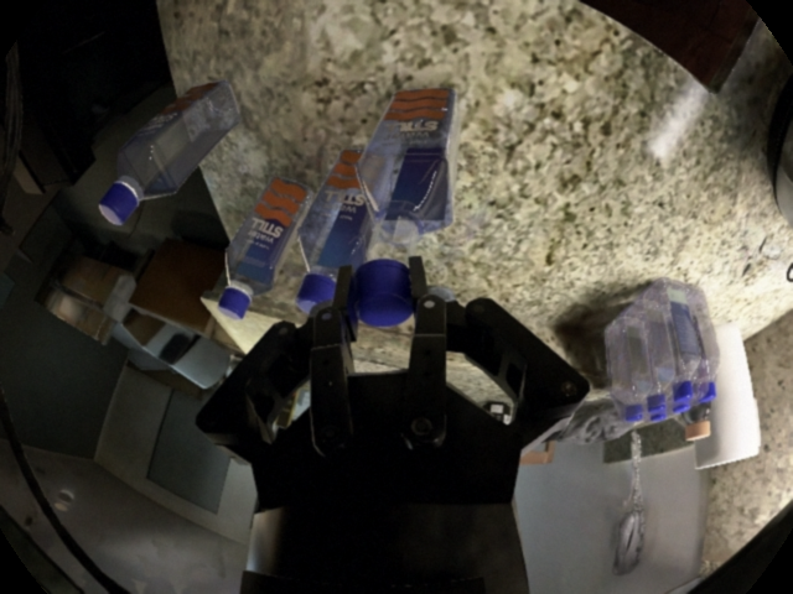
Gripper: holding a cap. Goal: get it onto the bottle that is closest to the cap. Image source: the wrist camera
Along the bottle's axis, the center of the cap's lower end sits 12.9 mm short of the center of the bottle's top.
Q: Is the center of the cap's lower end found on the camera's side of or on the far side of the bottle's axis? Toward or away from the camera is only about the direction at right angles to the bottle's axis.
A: far side
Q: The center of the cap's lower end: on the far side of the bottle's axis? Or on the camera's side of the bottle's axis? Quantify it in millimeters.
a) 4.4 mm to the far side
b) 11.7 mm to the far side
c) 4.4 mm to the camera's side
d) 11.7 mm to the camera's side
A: a
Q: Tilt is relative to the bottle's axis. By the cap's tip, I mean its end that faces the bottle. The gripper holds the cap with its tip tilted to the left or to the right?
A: The tip is tilted to the left.
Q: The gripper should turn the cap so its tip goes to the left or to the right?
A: So the tip goes to the right.
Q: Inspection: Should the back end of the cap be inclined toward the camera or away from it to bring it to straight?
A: The back end should be inclined 7° away from the camera.
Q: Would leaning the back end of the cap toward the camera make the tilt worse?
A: Yes
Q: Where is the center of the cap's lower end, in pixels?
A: x=382, y=278
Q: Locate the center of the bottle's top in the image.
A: x=390, y=256
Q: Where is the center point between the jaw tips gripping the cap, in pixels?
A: x=382, y=277
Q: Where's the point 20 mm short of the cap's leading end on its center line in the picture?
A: x=384, y=309
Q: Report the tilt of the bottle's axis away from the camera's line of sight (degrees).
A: 52 degrees
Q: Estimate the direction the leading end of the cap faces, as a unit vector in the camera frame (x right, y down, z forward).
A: [-0.06, -0.81, 0.58]
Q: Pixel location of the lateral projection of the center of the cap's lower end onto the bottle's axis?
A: x=385, y=274
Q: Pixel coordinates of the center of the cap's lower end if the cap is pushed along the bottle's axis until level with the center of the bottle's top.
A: x=387, y=260
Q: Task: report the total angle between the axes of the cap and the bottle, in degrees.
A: 15 degrees
